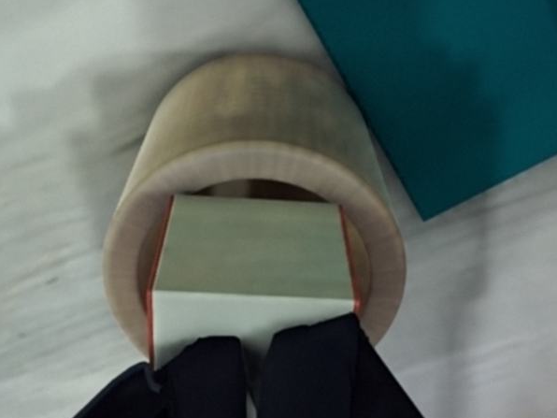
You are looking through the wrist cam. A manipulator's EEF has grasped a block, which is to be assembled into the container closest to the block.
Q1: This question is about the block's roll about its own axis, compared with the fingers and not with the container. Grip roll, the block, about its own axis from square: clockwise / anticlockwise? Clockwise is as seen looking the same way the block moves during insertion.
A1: clockwise
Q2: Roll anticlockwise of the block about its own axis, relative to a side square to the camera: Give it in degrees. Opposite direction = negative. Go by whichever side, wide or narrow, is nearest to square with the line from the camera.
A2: -1
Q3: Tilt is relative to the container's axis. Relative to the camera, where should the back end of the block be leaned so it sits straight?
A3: Toward the camera
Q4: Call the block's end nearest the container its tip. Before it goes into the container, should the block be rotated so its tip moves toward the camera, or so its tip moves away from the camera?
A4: It should be rotated so its tip moves away from the camera.
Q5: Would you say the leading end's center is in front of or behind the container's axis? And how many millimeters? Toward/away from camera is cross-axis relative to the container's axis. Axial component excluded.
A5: in front, 5 mm
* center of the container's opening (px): (255, 285)
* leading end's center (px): (253, 266)
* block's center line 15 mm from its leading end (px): (251, 316)
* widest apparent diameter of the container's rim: 233 px
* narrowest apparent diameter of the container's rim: 193 px
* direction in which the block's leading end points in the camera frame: [-0.03, -0.53, 0.85]
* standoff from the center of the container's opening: 1 mm
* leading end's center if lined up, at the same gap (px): (255, 288)
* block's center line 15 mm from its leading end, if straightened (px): (251, 314)
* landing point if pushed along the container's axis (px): (253, 263)
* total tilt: 2°
